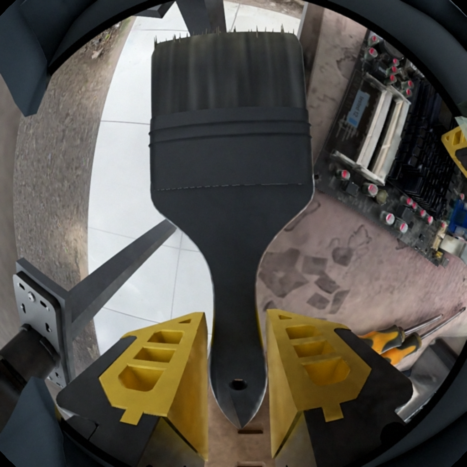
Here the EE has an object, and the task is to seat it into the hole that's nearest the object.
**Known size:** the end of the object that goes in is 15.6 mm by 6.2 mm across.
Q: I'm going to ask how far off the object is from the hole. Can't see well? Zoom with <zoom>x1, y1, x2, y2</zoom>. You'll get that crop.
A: <zoom>190, 360, 290, 460</zoom>
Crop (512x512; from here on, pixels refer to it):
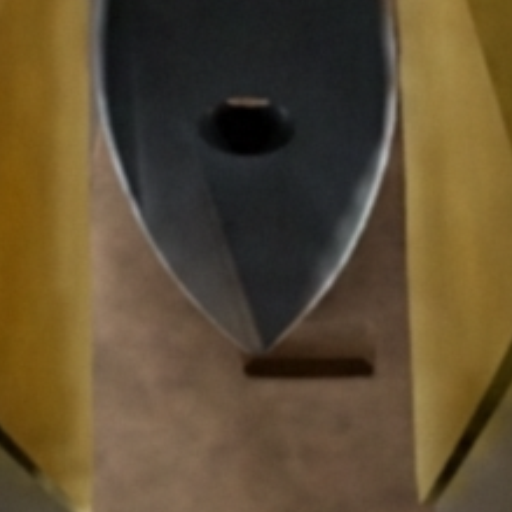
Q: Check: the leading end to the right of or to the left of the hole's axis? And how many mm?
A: 6.8 mm left
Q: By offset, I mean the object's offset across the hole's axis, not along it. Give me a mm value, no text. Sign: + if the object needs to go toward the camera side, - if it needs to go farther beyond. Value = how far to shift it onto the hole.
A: -0.8
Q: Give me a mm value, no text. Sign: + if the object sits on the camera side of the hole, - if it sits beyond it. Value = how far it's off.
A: 0.8
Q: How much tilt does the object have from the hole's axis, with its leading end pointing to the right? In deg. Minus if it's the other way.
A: 0
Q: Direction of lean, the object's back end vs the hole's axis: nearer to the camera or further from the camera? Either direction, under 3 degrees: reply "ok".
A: Further
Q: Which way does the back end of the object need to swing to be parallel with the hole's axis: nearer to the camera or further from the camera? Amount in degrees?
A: 7 degrees nearer
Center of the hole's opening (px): [309, 349]
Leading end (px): [257, 341]
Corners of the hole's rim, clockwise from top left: [240, 320], [380, 319], [381, 377], [236, 377]
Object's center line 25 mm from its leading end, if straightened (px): [253, 264]
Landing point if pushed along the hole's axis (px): [258, 355]
